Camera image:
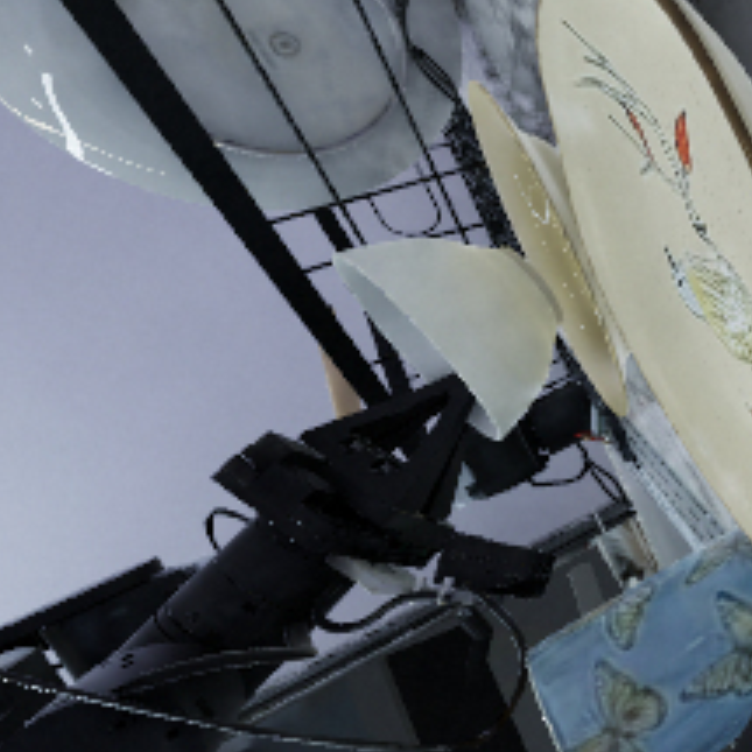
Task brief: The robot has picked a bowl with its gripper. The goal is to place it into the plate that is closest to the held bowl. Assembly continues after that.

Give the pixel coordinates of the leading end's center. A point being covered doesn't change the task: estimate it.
[532, 286]

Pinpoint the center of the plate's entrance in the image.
[546, 262]

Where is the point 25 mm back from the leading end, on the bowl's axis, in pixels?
[491, 310]

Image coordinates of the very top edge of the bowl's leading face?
[501, 246]

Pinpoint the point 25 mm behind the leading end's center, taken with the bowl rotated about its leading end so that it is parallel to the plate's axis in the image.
[484, 302]

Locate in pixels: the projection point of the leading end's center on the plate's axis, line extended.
[524, 269]

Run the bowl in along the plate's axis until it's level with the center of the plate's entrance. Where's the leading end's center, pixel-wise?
[554, 278]

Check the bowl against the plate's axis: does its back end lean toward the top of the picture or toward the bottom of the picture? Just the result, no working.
Down

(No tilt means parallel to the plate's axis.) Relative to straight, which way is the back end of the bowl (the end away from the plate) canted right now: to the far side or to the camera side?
Camera side

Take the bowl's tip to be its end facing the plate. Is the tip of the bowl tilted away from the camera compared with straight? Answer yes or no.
yes
